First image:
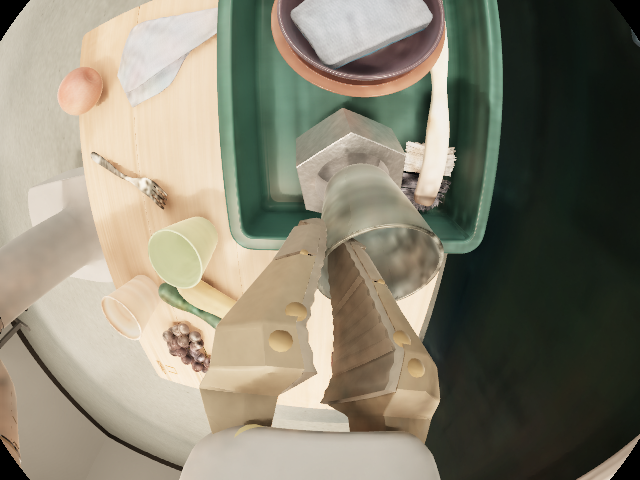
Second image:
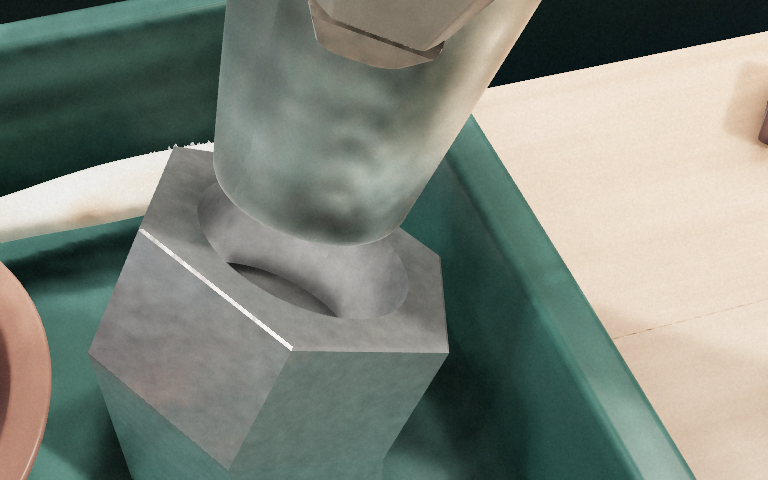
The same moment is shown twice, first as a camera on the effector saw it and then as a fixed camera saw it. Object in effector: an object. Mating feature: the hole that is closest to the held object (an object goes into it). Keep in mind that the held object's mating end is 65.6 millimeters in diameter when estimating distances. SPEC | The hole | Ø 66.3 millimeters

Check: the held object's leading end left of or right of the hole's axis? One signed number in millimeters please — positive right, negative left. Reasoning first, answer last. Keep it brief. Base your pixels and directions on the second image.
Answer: Leading end at (309, 188), hole at (306, 243)
Gap along the axis ≈ 17.3 mm
Pushed straight in, it lands at (285, 237)
Its miss has a component of 21.6 px left
Scale that way ≈ 3.51 px/mm
Offset = 21.6 / 3.51 = 6.2 mm
Answer: -6.2

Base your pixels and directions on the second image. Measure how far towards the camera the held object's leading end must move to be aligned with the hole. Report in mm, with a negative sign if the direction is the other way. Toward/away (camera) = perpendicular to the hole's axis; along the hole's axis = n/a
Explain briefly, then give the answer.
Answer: The second image: leading end at (309, 188), hole at (306, 243)
The first image: leading end at (358, 192), hole at (353, 183)
Let g be the gap along the axis, d the offset away from the second image's camera, and s the offset to the right in the second image
s ≈ -6.2 mm
In the second image it looks 14.0 mm out along the axis: 0.88 g + 0.48 d + 0.01 s = 14.0
In the first image it looks 3.0 mm across the axis (right is positive): 0.67 d - 0.74 s = 3.0
Solving: g = 17.3 mm, d = -2.4 mm
Answer: -2.4

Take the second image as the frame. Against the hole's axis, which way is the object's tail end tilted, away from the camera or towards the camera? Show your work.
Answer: Leading end at (309, 188)
30 mm back along its center line: (341, 95)
If it were straight, that would be at (354, 96)
The difference has a component of 3.8 px towards the camera
At about 1.34 px/mm, that's 3.8 / 1.34 = 2.8 mm
Its tail end leans asin(2.8 / 30) = 5° that way, so its leading end points away from the camera
Answer: Towards

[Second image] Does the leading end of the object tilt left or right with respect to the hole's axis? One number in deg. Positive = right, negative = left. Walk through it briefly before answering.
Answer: Leading end at (309, 188)
30 mm back along its center line: (341, 95)
If it were straight, that would be at (354, 96)
The difference has a component of 12.8 px left
At about 3.82 px/mm, that's 12.8 / 3.82 = 3.4 mm
Its tail end leans asin(3.4 / 30) = 7° that way, so its leading end points right
Answer: +7
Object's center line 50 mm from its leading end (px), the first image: (371, 236)
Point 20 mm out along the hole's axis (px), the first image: (357, 200)
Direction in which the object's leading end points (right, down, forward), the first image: [-0.06, -0.72, 0.69]
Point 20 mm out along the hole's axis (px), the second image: (334, 187)
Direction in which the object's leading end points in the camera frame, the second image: [-0.31, 0.78, 0.53]
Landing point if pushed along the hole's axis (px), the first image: (355, 178)
